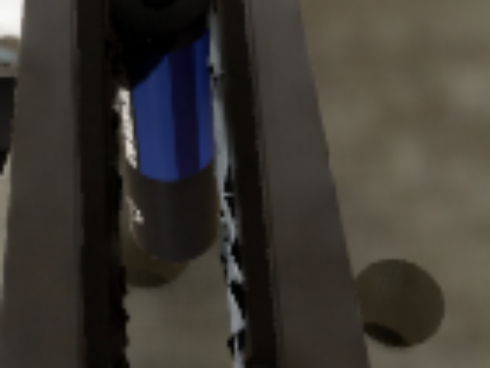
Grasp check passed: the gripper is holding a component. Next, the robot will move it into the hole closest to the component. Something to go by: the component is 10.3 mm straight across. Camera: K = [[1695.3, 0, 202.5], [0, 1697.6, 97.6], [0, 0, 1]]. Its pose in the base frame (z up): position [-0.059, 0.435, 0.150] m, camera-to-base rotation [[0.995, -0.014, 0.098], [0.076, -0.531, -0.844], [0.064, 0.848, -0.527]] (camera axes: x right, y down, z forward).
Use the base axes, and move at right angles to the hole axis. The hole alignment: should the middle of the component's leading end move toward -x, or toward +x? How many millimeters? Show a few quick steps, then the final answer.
Move to the right ≈ -3.5 mm, along [0.99, 0.00, 0.15]
Move further from the camera ≈ 1.0 mm, along [0.15, 0.00, -0.99]
x: -3.5 × 0.99 + 1.0 × 0.15 = -3.3 mm
Answer: 3.3 mm -x
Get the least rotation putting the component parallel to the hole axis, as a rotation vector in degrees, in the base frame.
[4, 0, -6]
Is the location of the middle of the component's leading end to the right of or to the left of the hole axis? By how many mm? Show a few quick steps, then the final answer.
Leading end at (176, 228), hole at (144, 244)
Gap along the axis ≈ 6.9 mm
Pushed straight in, it lands at (172, 255)
Its miss has a component of 29.0 px to the right
Scale that way ≈ 8.4 px/mm
Offset = 29.0 / 8.4 = 3.5 mm
Answer: 3.5 mm right
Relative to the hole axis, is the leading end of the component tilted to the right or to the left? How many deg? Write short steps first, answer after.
Leading end at (176, 228)
30 mm back along its center line: (164, 73)
If it were straight, that would be at (195, 89)
The difference has a component of 32.1 px to the left
At about 9.92 px/mm, that's 32.1 / 9.92 = 3.2 mm
Its back end leans asin(3.2 / 30) = 6° that way, so its leading end points to the right
Answer: 6° right
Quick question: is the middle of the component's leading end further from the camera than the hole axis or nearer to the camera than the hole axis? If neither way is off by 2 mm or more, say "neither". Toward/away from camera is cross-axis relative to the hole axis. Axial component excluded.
neither
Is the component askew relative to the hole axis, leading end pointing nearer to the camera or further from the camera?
nearer
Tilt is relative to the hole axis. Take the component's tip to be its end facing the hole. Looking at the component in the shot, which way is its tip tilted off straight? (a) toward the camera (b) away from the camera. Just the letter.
a
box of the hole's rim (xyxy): [97, 202, 192, 288]
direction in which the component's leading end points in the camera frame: [0.03, 0.58, 0.81]
